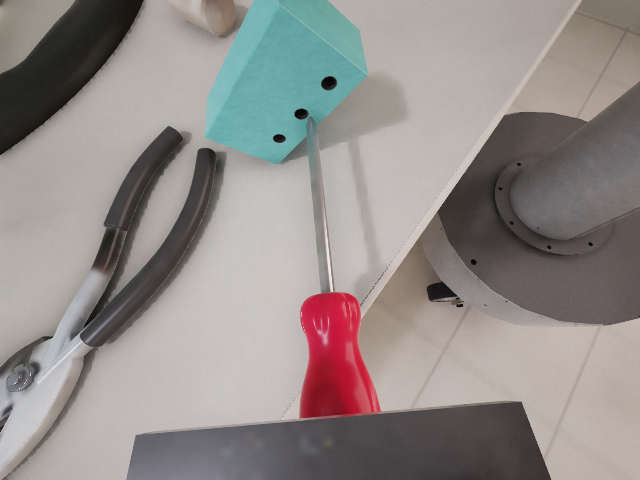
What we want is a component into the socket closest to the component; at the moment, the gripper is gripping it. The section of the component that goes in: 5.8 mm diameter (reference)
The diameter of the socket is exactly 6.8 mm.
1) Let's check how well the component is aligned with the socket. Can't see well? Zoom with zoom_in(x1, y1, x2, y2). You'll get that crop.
zoom_in(260, 90, 360, 190)
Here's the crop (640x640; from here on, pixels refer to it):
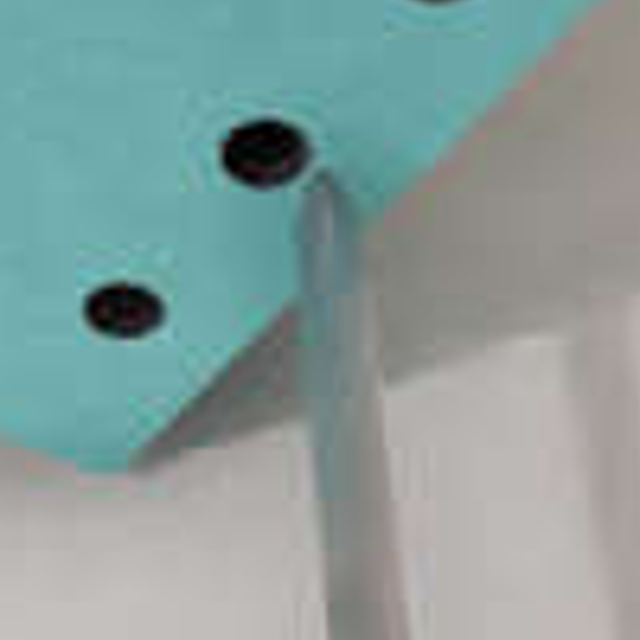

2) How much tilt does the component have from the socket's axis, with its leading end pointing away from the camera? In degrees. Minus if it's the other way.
1

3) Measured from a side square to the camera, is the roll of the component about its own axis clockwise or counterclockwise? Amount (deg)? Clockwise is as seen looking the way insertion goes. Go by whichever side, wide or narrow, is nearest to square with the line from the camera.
clockwise, 27 deg

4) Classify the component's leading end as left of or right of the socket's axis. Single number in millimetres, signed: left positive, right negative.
-4.4

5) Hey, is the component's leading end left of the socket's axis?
no

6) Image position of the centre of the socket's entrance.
(265,154)

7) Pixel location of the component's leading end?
(321,172)

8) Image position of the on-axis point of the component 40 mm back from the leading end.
(362,594)

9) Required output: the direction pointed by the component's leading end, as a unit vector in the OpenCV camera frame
[-0.09, -0.93, 0.35]

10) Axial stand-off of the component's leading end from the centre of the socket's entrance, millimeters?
2.4 mm

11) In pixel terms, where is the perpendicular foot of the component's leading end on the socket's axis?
(267,178)

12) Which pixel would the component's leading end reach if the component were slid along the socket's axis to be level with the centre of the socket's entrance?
(318,149)
